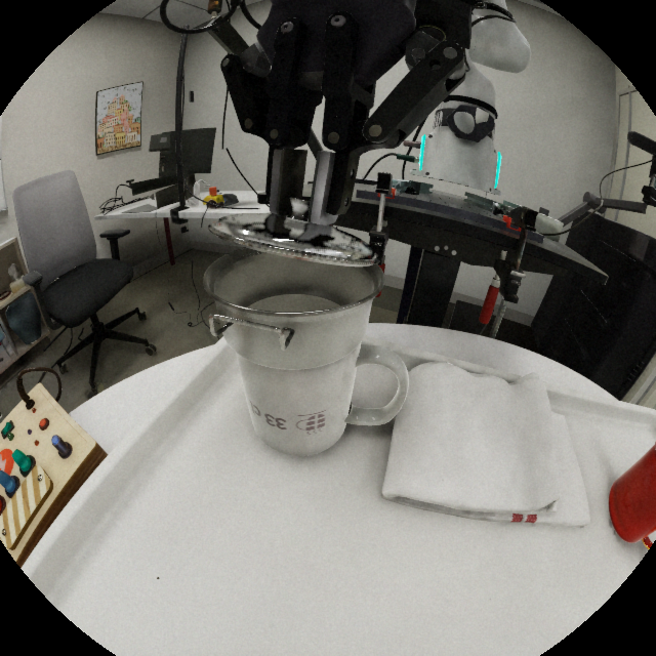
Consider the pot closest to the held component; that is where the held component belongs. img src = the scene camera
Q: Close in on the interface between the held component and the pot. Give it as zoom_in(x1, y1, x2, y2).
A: zoom_in(140, 90, 450, 400)
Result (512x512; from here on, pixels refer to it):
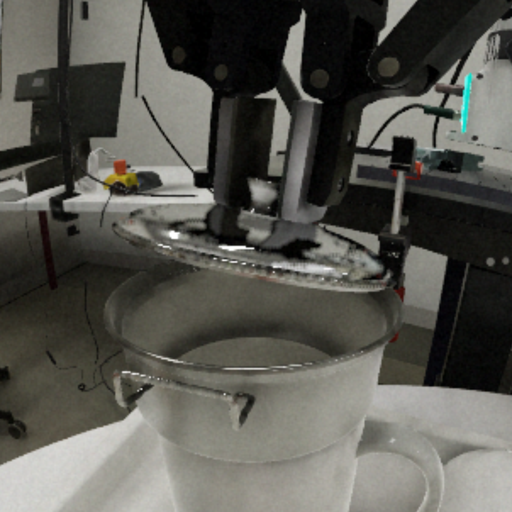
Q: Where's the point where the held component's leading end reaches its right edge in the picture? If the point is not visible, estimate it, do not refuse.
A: x=382, y=279
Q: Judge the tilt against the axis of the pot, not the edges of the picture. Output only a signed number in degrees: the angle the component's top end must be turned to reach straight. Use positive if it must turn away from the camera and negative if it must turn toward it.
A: -8
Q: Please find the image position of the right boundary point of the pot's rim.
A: x=393, y=294
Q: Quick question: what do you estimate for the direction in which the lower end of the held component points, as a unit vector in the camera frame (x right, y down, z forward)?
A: [-0.24, 0.88, 0.42]
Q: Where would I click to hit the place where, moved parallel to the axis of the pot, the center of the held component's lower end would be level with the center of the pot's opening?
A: x=251, y=291
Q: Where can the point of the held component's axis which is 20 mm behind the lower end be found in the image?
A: x=265, y=190
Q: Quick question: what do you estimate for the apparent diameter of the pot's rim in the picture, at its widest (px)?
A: 287 px
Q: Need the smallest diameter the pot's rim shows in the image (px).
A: 115 px
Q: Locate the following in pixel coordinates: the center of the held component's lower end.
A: x=251, y=250
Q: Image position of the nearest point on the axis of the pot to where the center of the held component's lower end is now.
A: x=254, y=250
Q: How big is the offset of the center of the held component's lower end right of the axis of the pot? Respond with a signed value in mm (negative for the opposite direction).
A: -0.9
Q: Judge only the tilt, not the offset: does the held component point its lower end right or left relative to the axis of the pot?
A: Left
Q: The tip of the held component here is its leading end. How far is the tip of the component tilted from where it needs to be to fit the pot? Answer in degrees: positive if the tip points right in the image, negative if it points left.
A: -11°
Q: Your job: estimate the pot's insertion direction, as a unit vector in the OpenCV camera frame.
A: [-0.06, 0.82, 0.57]
